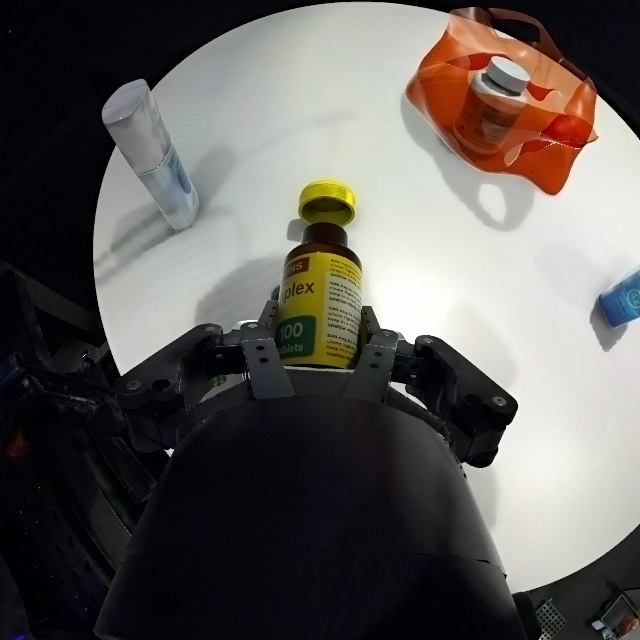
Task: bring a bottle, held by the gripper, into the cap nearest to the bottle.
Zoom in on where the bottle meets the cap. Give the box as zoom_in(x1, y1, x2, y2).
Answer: zoom_in(200, 110, 450, 360)
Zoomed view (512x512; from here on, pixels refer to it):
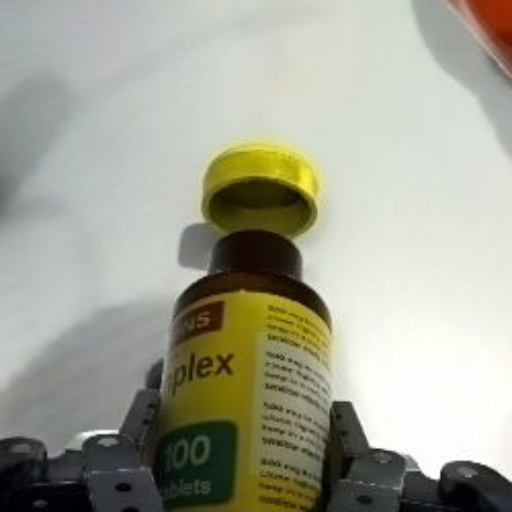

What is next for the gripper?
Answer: Tilt the bottle's rear end 11° away from the camera, pivoting on its leading end. Shift the bottle 0.3 cm toward the camera. Then guide it straight in.

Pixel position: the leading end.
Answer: [255, 262]

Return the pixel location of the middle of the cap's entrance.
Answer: [259, 211]

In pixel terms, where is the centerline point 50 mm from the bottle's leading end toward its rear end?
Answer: [246, 392]

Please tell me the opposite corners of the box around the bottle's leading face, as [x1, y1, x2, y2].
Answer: [208, 229, 302, 292]

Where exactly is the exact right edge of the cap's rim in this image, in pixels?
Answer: [311, 215]

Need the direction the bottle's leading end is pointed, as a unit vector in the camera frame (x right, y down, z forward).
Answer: [0.06, -0.89, 0.46]

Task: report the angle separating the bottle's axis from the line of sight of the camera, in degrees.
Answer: 48°

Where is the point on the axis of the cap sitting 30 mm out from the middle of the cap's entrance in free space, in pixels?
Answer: [254, 287]

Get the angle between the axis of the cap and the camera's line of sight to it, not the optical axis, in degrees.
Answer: 55°

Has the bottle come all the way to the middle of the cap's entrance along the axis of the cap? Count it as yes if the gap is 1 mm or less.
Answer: no

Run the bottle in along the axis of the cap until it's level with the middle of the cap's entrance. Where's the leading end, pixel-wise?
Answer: [258, 215]

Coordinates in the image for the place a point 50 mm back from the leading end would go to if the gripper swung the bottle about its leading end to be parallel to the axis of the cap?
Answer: [247, 405]

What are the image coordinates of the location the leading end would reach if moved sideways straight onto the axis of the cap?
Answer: [256, 258]
